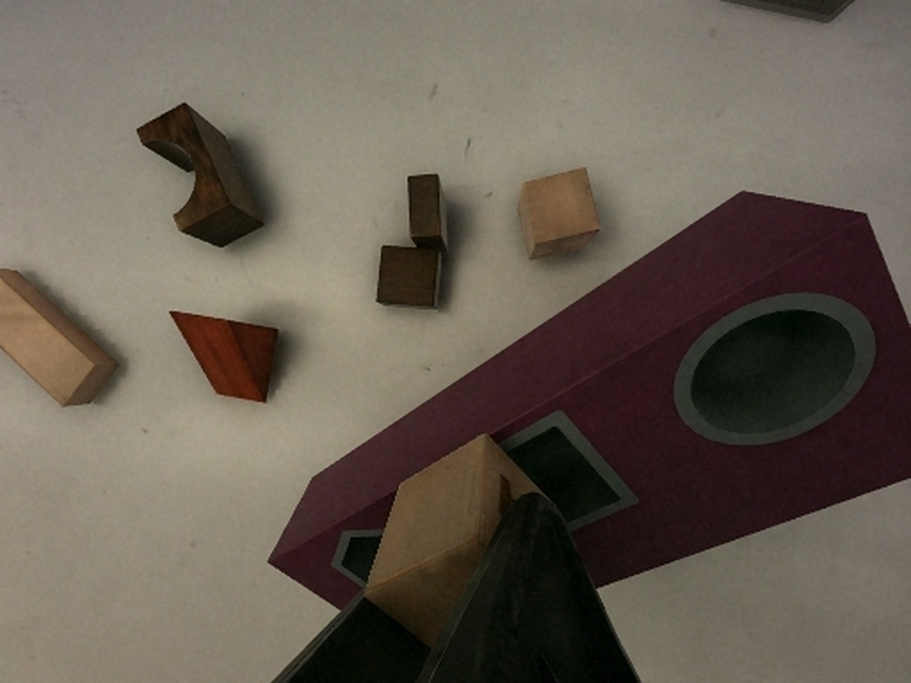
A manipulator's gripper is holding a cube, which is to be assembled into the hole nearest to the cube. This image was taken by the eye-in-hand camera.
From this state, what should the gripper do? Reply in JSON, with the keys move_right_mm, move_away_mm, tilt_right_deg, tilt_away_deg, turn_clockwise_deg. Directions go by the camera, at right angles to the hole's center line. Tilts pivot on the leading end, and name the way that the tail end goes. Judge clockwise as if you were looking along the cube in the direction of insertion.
{"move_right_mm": 16.5, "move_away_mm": 0.1, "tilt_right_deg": 2, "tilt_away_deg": 3, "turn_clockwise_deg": 1}
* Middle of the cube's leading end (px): [476, 494]
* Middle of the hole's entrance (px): [538, 489]
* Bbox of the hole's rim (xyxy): [456, 425, 621, 541]
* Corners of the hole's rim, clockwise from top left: [456, 479], [555, 425], [621, 499], [524, 541]
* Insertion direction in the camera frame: [0.08, -0.46, 0.88]
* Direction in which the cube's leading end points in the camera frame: [0.12, -0.42, 0.90]
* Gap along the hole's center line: 2 mm
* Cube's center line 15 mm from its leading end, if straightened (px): [474, 546]
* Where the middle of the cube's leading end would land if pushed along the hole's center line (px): [476, 489]
